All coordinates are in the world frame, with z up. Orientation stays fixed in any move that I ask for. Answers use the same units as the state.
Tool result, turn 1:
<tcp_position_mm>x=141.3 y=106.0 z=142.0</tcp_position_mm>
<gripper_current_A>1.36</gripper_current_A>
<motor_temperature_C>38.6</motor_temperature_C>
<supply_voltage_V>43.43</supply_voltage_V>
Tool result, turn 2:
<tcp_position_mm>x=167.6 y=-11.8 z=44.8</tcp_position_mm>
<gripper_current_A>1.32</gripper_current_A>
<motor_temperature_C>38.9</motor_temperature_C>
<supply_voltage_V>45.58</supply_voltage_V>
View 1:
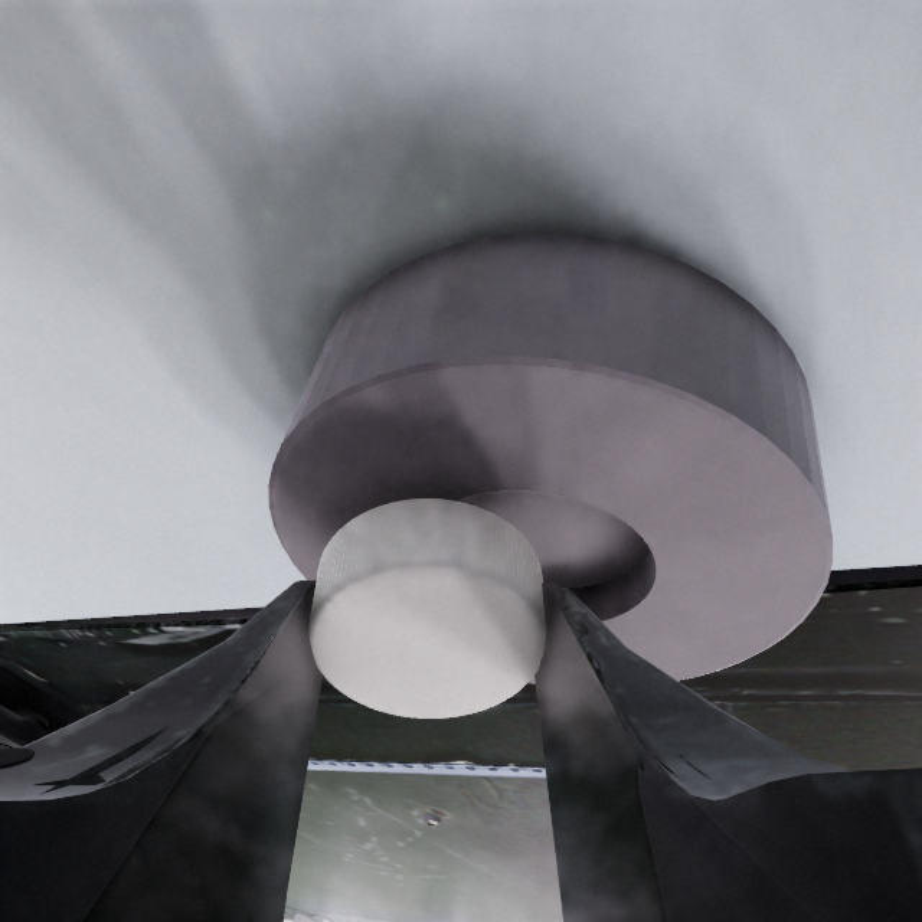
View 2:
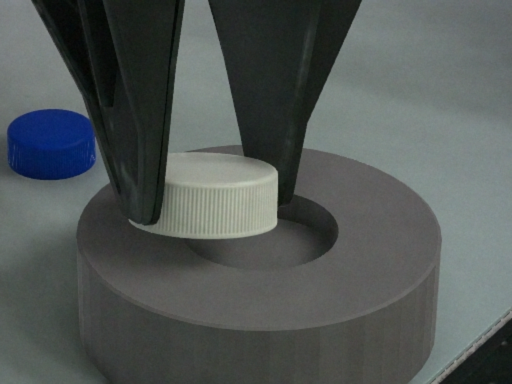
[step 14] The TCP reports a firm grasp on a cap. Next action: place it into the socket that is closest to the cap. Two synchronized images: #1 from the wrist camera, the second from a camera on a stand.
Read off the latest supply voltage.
45.58 V
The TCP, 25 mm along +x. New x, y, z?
x=192.6 y=-11.8 z=44.8
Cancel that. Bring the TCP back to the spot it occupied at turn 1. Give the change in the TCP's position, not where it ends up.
x=-26.3 y=117.8 z=97.2
